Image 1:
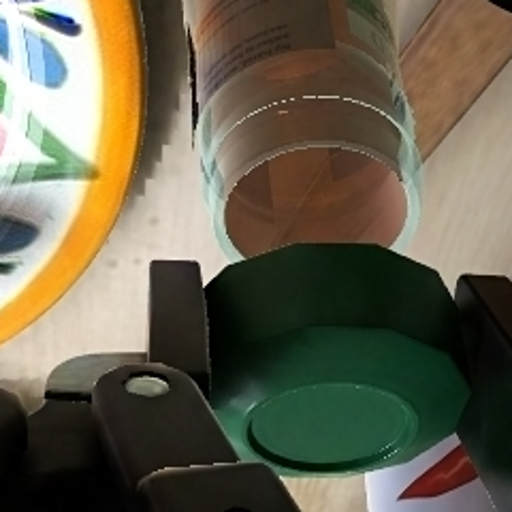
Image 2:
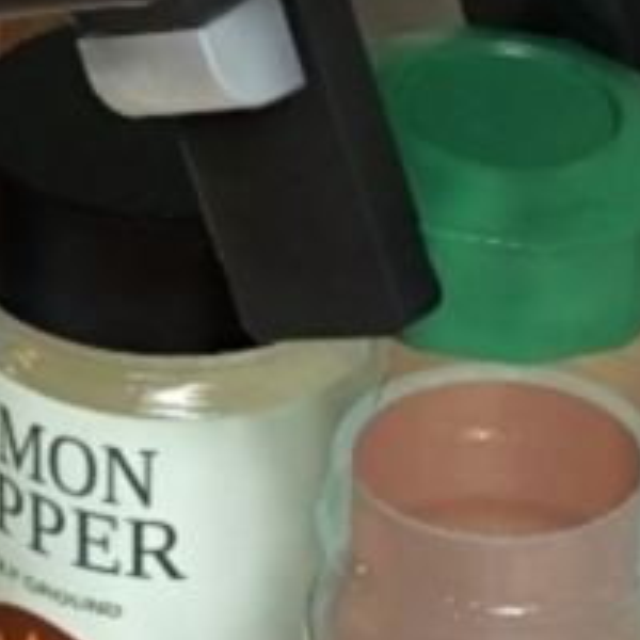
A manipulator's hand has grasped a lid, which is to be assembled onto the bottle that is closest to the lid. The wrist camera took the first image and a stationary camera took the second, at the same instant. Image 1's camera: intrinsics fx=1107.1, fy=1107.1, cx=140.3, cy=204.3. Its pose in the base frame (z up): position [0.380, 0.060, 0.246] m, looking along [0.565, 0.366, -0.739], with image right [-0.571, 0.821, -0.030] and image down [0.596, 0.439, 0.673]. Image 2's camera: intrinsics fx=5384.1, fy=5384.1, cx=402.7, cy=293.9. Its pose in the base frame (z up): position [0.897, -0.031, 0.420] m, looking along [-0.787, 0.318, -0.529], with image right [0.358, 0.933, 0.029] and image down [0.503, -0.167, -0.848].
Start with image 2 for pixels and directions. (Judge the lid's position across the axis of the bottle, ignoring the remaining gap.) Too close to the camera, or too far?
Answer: Too close.
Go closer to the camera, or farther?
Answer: Farther.
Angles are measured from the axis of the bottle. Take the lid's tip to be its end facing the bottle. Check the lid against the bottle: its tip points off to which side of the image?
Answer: Left
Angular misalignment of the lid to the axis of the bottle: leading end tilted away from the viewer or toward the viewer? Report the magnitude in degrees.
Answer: 2 degrees away
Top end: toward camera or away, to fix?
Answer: away
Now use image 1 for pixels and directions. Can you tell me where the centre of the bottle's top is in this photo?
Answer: (315, 219)
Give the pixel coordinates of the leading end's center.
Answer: (317, 328)
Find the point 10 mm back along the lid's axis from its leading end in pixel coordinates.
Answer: (324, 385)
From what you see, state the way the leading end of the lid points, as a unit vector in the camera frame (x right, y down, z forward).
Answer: [0.02, -0.74, 0.67]
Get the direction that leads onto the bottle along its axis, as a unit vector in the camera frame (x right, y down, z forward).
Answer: [0.03, -0.67, 0.74]
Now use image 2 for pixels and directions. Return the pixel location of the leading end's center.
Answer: (486, 248)
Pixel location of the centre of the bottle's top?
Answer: (498, 451)
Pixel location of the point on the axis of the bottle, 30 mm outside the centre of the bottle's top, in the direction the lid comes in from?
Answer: (510, 203)
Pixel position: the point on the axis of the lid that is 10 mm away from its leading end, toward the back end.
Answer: (498, 166)
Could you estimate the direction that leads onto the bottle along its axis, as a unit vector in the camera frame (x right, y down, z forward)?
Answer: [-0.03, 0.85, 0.53]
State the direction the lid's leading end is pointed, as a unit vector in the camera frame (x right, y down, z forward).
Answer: [-0.11, 0.82, 0.56]
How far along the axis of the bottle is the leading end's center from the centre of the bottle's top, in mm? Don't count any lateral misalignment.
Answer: 25 mm
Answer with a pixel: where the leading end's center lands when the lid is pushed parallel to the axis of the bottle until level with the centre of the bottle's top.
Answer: (477, 456)
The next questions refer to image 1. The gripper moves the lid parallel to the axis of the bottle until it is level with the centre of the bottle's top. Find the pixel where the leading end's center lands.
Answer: (304, 213)
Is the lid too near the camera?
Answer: Yes
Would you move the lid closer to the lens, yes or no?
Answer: No
